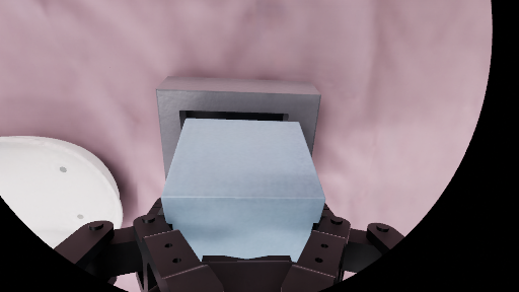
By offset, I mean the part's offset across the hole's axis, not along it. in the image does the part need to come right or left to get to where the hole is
left
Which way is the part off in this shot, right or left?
It's off to the right.
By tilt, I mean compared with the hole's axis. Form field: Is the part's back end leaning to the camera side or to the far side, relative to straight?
The back end leans 7° to the far side.
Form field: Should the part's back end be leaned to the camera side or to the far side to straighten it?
The back end should be leaned 7° to the camera side.
